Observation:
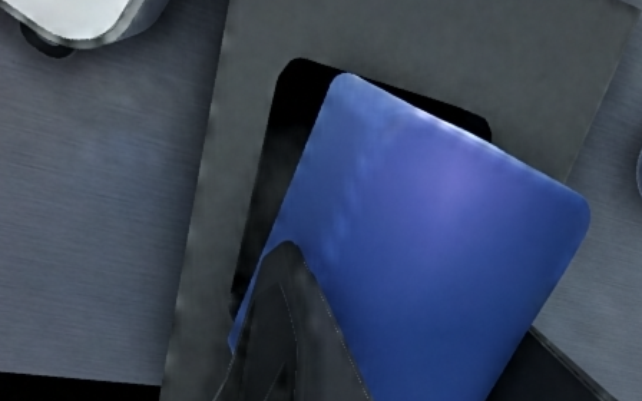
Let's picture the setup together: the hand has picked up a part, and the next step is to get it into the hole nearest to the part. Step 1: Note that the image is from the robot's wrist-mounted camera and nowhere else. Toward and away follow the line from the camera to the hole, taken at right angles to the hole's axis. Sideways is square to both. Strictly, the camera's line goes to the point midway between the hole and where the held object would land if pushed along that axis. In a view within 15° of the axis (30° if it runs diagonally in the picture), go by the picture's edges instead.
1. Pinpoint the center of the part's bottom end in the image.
(371, 248)

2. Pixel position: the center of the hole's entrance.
(357, 225)

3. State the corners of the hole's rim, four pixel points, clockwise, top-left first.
(283, 50), (500, 120), (411, 353), (223, 323)

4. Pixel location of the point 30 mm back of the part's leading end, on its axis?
(423, 302)

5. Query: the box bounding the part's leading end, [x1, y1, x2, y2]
[222, 64, 513, 376]

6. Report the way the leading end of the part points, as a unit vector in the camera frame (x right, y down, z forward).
[-0.39, -0.47, 0.79]

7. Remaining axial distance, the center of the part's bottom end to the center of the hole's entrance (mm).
11 mm

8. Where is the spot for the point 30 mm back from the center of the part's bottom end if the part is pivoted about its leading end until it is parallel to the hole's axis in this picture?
(399, 299)

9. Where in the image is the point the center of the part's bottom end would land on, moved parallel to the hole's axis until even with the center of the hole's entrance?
(364, 233)

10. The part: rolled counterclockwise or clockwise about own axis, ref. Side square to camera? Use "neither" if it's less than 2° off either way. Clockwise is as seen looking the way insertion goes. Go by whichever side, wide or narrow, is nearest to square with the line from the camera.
Counterclockwise

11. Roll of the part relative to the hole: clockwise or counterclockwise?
Clockwise

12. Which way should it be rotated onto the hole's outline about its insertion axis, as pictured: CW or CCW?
CCW

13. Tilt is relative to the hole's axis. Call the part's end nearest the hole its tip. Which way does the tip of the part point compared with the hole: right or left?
Left

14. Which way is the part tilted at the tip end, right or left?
Left

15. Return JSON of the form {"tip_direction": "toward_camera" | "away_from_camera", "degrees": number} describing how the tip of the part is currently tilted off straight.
{"tip_direction": "toward_camera", "degrees": 8}

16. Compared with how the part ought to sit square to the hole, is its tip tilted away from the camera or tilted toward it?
Toward it

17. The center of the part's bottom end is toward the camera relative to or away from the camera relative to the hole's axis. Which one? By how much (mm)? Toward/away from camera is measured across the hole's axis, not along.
Away, 3 mm

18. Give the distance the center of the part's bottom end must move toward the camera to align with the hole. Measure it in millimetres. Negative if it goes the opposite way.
3
